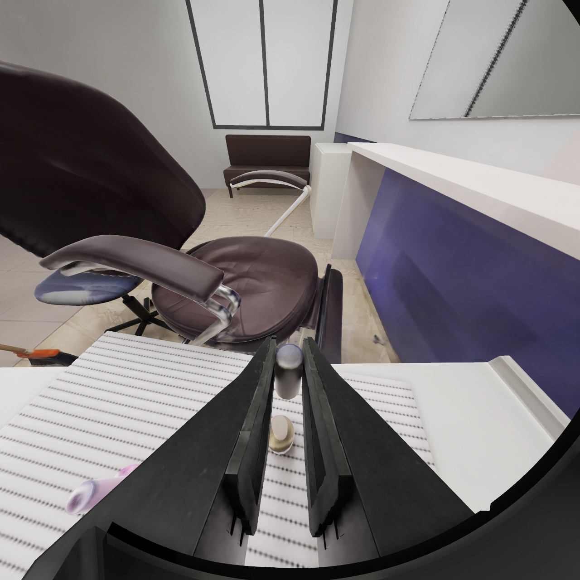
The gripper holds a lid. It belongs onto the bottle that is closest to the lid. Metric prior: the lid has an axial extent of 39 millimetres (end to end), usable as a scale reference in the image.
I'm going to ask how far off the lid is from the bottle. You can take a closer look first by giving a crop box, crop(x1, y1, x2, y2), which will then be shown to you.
crop(240, 340, 370, 470)
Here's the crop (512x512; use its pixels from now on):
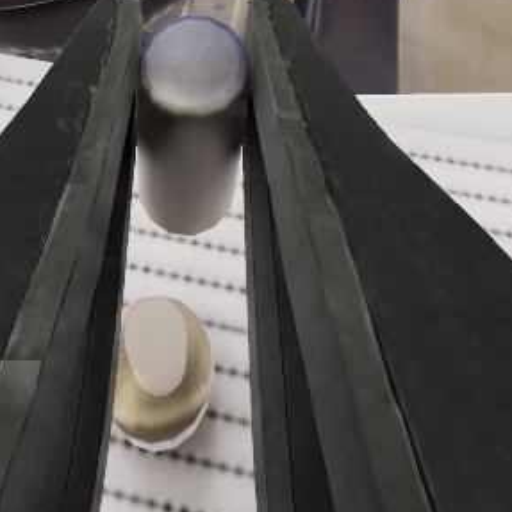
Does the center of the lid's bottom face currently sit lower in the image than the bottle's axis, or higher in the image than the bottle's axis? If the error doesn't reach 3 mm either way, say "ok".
higher
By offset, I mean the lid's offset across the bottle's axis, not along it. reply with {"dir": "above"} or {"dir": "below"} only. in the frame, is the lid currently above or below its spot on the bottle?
{"dir": "above"}
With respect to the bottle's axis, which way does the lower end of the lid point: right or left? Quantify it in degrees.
1 degree left
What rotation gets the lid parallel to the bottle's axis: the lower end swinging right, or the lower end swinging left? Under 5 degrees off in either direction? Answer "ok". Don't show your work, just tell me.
ok
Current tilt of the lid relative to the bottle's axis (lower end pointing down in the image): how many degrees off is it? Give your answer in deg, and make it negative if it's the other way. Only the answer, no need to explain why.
+4
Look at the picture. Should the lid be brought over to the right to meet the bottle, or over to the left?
left
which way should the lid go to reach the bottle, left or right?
left
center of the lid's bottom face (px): (186, 183)
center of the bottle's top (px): (155, 335)
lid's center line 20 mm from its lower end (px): (190, 127)
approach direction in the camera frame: [-0.01, 0.72, 0.70]
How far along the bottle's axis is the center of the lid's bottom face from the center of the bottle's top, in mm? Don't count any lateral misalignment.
Unclear when looking along the axis: roughly 40 to 58 mm. A look from the side would help.
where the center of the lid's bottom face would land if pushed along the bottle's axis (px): (186, 253)
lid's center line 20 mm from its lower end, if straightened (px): (186, 136)
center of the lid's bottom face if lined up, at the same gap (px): (146, 284)
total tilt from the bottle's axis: 4 degrees
